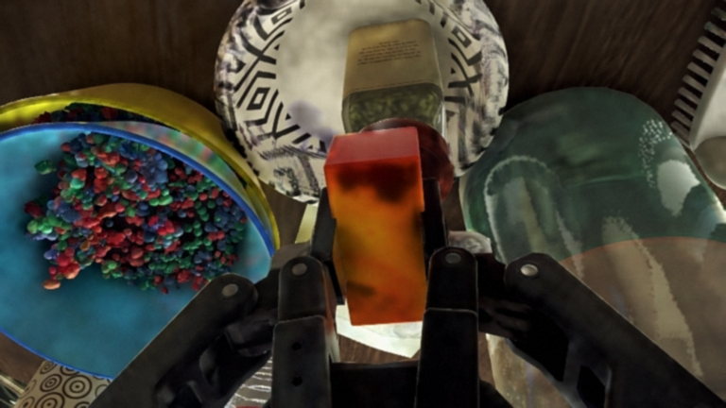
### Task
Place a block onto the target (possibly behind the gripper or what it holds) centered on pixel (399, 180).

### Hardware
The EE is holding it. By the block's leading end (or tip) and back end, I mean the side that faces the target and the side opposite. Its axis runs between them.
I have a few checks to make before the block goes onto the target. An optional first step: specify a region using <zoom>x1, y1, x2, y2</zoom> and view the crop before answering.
<zoom>260, 60, 550, 350</zoom>
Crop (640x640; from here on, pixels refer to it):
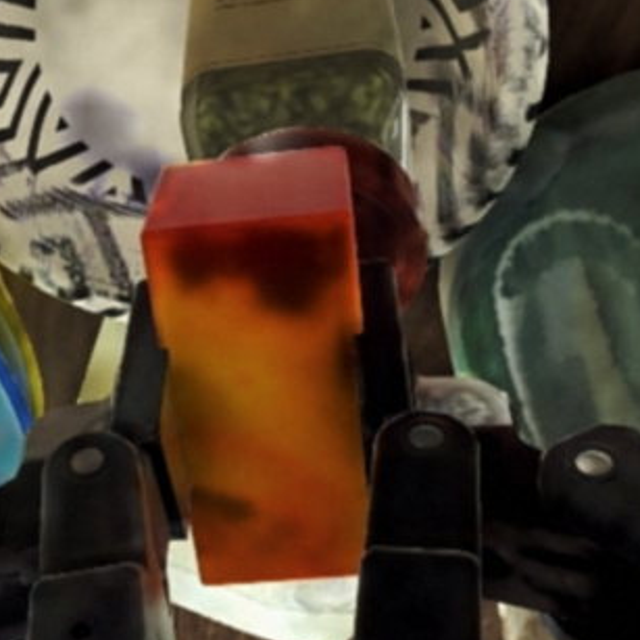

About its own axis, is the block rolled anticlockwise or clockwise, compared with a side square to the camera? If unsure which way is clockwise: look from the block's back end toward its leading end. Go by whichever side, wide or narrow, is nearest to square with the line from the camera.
anticlockwise

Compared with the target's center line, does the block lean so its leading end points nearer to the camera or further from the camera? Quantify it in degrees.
further, 16 degrees

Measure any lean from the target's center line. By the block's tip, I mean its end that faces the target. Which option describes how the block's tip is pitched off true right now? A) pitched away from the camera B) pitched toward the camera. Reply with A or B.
A

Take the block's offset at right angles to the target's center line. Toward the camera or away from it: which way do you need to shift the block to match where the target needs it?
Away
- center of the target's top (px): (306, 265)
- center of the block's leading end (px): (274, 325)
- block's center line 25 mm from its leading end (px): (270, 402)
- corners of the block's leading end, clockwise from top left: (161, 163), (345, 143), (375, 470), (213, 482)
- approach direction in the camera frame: [0.02, -0.67, 0.74]
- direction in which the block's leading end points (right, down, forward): [0.06, -0.44, 0.90]
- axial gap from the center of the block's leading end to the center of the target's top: 23.4 mm
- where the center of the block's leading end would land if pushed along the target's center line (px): (273, 237)
